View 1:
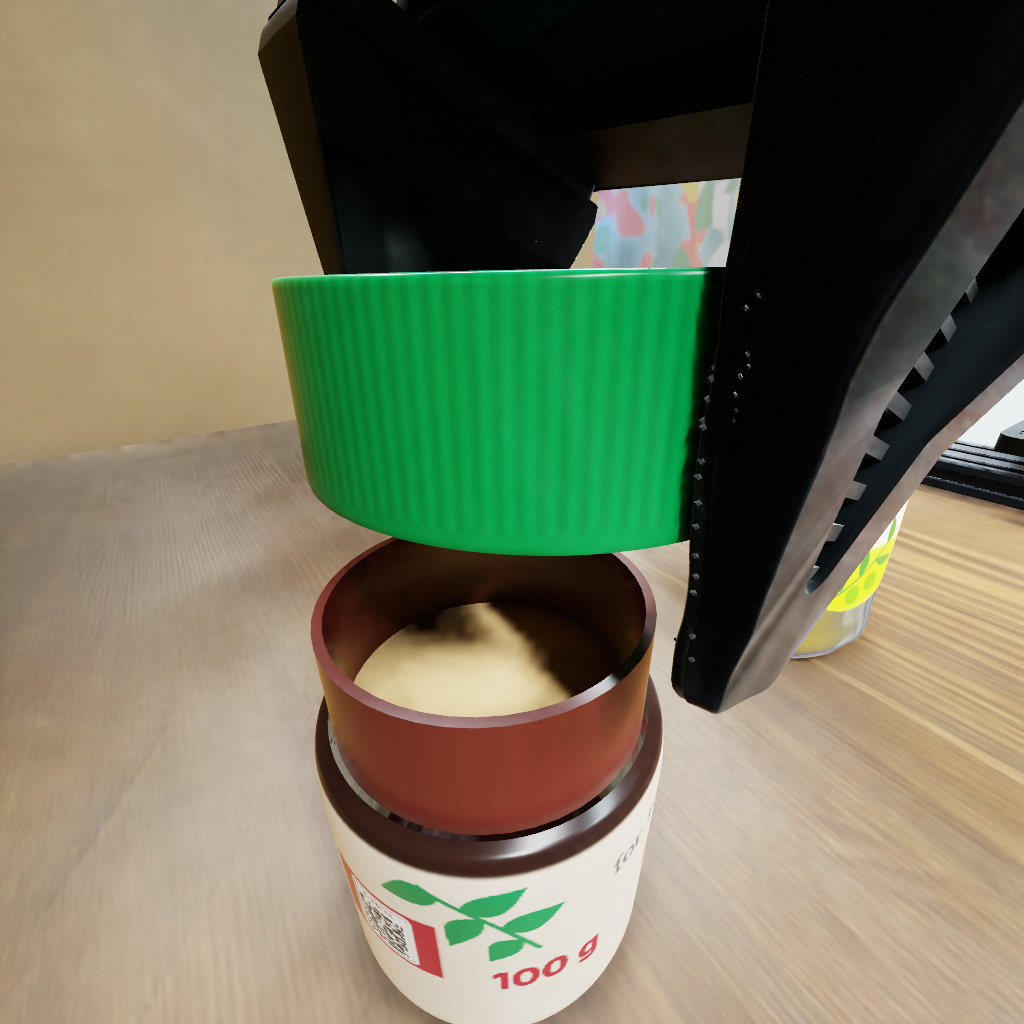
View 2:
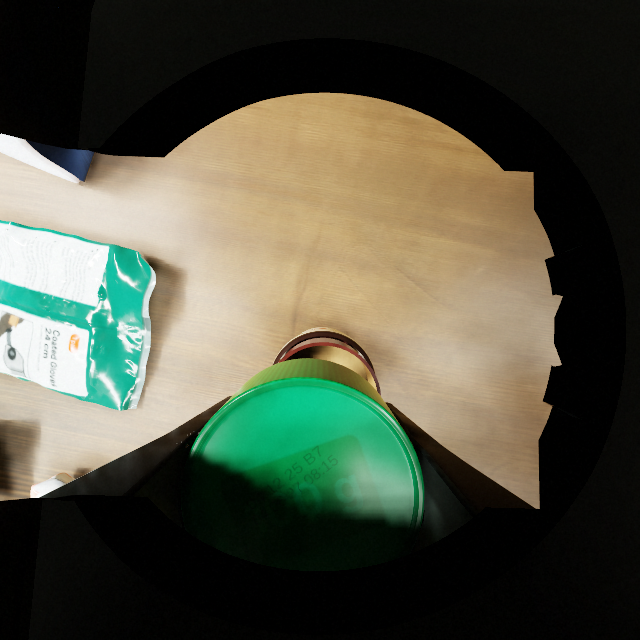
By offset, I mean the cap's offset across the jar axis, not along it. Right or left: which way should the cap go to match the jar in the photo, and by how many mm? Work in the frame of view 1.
Left, 9 mm

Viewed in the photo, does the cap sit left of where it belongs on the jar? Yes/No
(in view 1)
No
